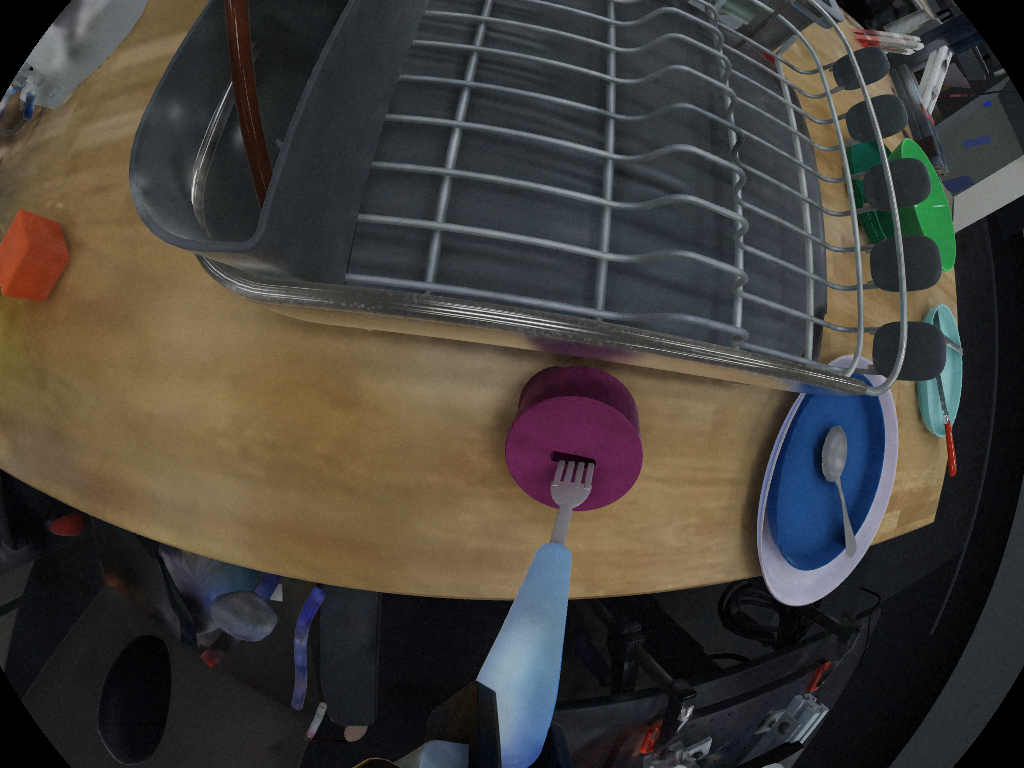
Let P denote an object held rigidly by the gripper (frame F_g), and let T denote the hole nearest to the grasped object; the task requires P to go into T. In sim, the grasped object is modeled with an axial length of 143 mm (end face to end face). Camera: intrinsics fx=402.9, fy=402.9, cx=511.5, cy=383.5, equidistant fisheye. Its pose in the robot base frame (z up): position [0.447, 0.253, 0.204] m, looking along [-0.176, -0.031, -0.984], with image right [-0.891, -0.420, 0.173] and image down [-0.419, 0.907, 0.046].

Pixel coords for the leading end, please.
(576, 462)

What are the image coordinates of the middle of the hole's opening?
(572, 459)

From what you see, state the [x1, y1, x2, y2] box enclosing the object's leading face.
[559, 459, 594, 465]

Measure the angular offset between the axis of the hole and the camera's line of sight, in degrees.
35 degrees

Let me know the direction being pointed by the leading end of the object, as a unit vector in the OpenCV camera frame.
[0.26, -0.44, 0.86]

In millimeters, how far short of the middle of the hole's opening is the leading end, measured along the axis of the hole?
1 mm

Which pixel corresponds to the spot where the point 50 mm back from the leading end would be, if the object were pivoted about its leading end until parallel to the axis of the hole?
(565, 534)

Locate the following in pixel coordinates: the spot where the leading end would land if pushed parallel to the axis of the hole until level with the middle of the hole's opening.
(576, 461)

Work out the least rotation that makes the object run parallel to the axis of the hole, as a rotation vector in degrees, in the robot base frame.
[4, -1, 0]

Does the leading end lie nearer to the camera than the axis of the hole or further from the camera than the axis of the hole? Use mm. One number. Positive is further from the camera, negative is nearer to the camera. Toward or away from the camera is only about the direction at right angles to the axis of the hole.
1

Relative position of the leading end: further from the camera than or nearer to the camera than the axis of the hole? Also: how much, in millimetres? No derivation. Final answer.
Further, 1 mm

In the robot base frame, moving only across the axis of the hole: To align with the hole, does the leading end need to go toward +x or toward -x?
+x

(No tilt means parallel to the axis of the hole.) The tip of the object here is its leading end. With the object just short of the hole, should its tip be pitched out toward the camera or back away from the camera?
Back away from the camera

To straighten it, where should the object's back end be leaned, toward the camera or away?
It should be leaned toward the camera.
